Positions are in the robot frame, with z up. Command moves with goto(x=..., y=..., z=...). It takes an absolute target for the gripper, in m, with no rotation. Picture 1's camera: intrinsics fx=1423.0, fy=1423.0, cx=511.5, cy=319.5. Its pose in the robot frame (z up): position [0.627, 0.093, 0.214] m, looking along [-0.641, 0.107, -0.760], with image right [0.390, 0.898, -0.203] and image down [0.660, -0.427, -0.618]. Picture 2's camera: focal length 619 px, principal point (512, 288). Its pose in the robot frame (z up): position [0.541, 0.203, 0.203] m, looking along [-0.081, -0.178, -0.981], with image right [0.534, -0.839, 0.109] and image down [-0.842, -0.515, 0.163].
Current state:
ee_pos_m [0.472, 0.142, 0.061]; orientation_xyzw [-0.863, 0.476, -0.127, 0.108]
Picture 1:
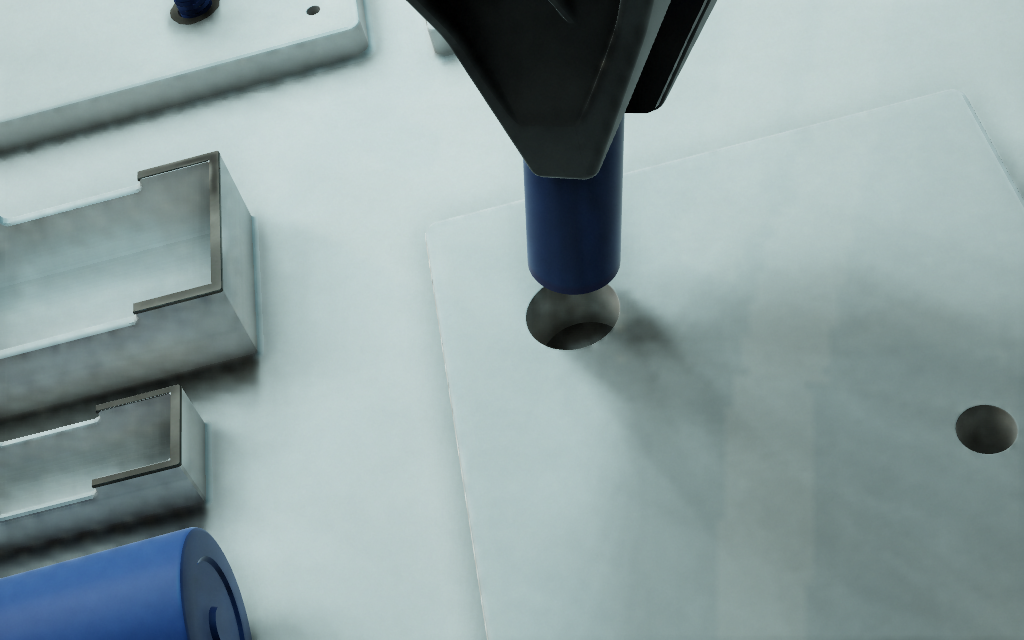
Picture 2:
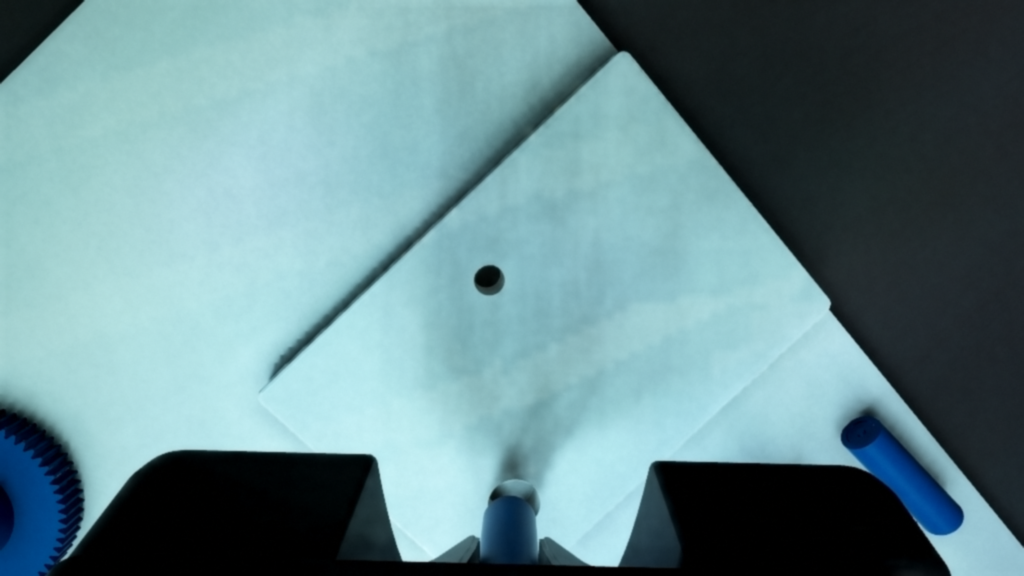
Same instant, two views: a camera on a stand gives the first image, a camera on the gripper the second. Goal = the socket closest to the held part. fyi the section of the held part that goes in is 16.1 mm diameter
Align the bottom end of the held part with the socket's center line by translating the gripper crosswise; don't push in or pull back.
goto(x=0.473, y=0.139, z=0.061)
